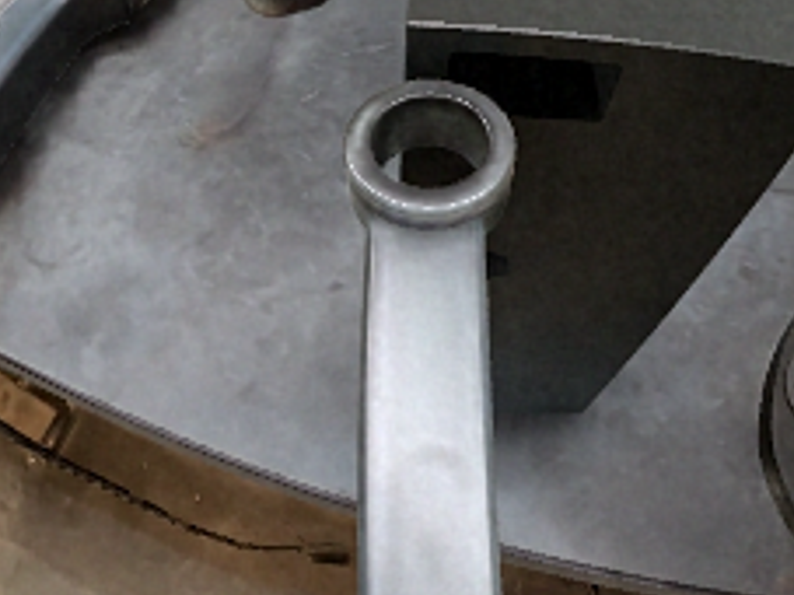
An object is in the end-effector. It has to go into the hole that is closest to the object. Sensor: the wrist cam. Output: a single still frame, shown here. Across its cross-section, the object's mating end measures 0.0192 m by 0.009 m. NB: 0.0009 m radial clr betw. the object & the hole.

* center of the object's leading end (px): (430, 102)
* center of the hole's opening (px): (531, 88)
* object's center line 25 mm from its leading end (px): (426, 281)
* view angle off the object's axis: 46.4°
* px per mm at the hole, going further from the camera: 5.6
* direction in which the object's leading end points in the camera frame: [-0.02, -0.84, 0.54]
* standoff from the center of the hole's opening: 1.1 mm
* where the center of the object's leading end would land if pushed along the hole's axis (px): (431, 96)
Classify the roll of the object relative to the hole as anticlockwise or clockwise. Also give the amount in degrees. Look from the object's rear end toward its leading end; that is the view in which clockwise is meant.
anticlockwise, 3.1°
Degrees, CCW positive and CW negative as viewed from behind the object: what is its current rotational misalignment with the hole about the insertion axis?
3.1°
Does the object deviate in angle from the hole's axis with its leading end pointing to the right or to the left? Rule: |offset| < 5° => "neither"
neither
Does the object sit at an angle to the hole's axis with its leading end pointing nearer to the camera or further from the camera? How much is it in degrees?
further, 0.7°
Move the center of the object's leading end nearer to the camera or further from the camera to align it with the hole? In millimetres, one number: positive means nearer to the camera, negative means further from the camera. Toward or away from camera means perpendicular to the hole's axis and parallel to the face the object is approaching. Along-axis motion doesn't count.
0.6
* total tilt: 0.7°
